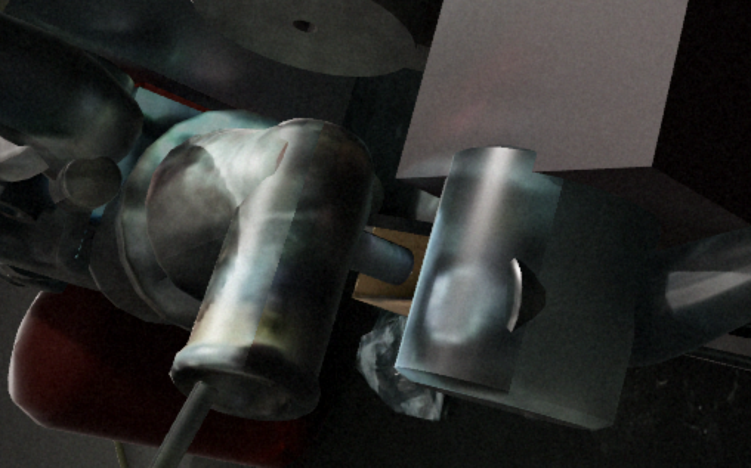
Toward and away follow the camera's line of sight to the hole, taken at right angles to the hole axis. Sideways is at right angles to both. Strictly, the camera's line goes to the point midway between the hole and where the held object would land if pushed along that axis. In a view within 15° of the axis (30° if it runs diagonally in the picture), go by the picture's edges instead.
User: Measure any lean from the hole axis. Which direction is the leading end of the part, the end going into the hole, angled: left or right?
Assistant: right
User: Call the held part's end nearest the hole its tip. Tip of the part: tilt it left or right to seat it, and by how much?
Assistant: Left by 13.6°
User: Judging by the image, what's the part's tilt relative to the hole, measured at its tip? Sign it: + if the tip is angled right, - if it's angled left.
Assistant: 13.6°
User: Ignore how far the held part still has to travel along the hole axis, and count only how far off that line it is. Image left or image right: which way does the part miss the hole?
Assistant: Image right
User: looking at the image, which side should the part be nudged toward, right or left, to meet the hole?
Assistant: left
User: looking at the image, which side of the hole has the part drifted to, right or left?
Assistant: right
